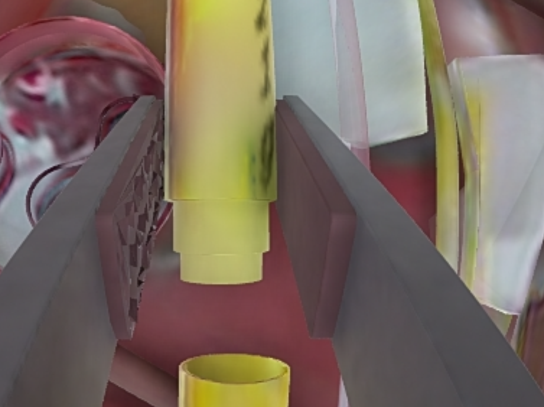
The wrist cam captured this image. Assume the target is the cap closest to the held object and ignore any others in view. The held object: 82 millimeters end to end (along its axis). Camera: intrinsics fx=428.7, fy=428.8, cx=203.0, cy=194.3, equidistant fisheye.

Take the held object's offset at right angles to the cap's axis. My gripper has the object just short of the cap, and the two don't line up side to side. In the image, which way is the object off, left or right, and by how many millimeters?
Left, 3 mm
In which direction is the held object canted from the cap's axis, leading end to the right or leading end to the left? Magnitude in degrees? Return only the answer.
Right, 1°
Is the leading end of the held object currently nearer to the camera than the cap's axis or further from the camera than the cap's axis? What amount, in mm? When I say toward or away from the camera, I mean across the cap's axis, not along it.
Nearer, 1 mm
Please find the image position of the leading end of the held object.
(221, 278)
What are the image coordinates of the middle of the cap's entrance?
(234, 367)
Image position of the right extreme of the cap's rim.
(283, 368)
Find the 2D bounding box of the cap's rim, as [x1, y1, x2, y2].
[186, 355, 282, 383]
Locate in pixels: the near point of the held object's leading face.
(220, 284)
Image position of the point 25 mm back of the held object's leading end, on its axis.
(220, 160)
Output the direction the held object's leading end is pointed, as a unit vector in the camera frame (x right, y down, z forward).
[0.00, 1.00, -0.06]
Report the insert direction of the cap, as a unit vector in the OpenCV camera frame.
[-0.02, 0.99, -0.10]
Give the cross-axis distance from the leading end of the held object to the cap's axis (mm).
4 mm
